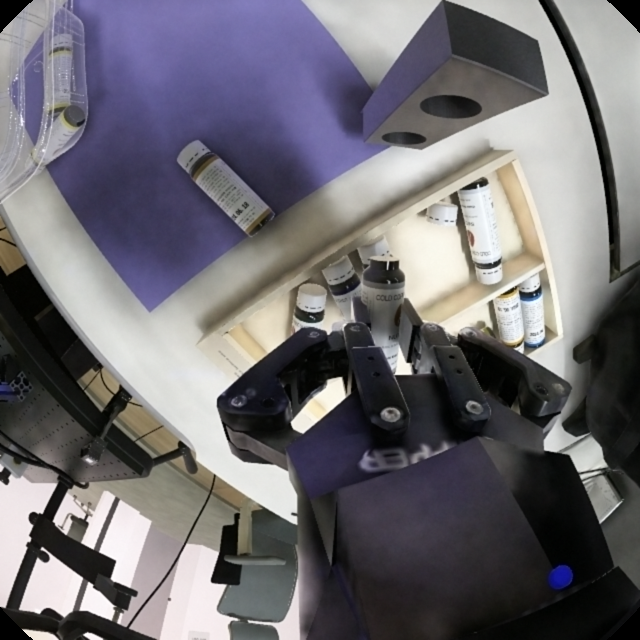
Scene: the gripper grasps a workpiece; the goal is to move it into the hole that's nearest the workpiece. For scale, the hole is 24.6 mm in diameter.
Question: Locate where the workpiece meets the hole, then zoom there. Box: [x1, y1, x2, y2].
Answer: [220, 70, 560, 410]
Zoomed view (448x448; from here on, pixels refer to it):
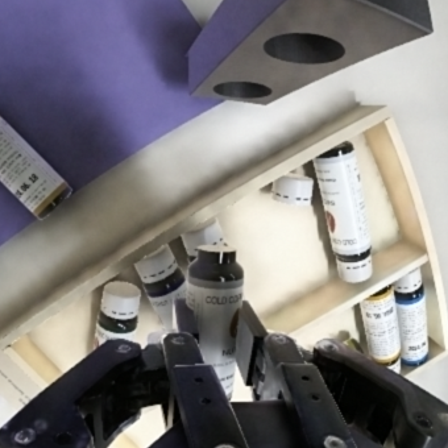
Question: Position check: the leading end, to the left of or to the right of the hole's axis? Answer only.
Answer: Left
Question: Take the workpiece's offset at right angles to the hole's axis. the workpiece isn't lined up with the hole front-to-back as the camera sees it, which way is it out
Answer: forward, toward the camera
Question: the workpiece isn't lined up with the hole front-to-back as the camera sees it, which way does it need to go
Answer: back, away from the camera
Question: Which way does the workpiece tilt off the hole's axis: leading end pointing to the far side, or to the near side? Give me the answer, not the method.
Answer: Near side
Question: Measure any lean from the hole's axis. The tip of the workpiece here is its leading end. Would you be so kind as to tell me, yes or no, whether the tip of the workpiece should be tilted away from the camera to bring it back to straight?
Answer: Yes
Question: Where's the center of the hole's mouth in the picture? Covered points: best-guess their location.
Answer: [242, 90]
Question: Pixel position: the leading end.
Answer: [216, 248]
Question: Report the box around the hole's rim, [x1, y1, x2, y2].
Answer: [212, 81, 272, 98]
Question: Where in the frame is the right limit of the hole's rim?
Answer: [272, 92]
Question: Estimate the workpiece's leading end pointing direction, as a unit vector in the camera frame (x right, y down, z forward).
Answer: [-0.01, -0.92, -0.38]
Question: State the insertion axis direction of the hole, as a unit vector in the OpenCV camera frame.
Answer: [0.01, -0.95, -0.32]
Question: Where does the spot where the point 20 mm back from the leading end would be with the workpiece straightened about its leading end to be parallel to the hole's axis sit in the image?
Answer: [214, 296]
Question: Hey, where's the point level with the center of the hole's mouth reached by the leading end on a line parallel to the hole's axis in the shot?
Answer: [219, 86]
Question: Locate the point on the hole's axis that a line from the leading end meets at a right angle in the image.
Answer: [239, 248]
